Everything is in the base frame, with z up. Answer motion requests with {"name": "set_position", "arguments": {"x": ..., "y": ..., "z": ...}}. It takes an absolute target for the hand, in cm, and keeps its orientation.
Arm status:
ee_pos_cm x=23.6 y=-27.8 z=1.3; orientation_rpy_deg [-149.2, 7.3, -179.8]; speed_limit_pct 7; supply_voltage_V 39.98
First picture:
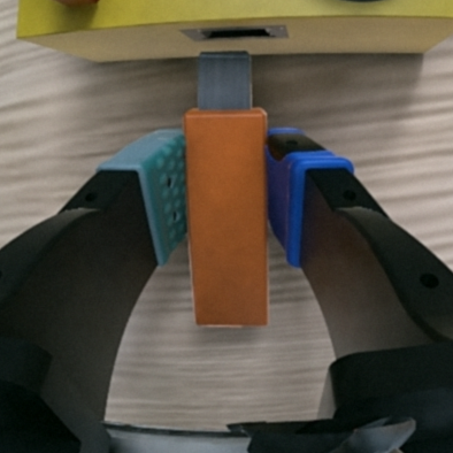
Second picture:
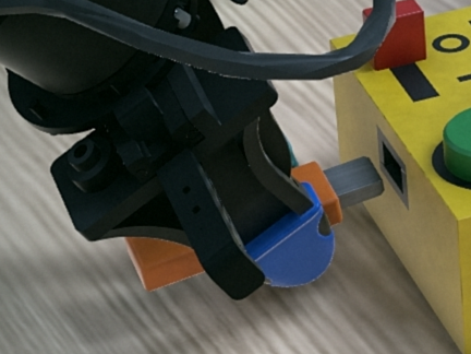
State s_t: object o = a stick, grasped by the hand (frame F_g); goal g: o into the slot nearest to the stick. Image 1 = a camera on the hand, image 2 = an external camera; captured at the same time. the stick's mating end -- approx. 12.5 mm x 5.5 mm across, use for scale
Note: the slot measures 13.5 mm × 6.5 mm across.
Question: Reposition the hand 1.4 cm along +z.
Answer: {"name": "set_position", "arguments": {"x": 23.6, "y": -27.8, "z": 2.7}}
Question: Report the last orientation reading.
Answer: [-149.2, 7.3, -179.8]
